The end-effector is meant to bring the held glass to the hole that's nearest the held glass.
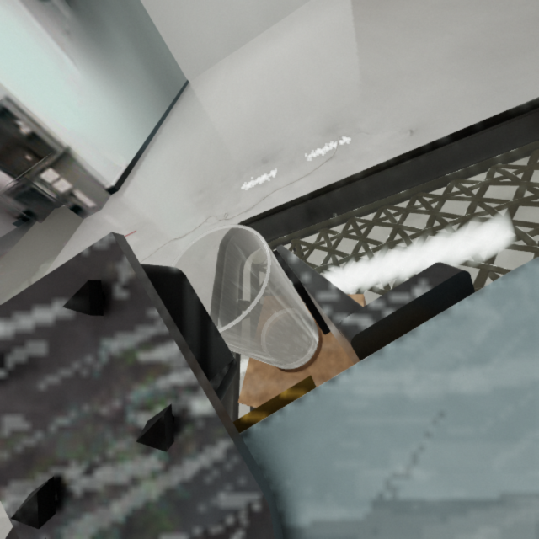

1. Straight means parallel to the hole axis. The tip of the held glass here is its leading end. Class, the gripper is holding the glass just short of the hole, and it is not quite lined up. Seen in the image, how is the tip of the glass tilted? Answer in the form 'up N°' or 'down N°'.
up 7°
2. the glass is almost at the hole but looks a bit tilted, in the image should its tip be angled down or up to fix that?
its tip should be angled down.
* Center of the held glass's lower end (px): (289, 337)
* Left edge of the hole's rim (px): (265, 345)
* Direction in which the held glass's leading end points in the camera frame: [0.36, 0.47, 0.80]
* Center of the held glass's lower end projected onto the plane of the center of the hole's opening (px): (292, 340)
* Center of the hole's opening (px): (292, 340)
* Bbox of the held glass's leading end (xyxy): [261, 309, 318, 369]
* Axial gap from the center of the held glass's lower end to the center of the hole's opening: 9 mm
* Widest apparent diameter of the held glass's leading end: 61 px
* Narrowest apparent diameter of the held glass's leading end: 56 px
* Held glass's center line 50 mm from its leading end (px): (268, 320)
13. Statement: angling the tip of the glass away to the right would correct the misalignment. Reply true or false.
true
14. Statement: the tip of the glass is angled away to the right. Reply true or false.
false
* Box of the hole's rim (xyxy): [265, 313, 322, 372]
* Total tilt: 8 deg
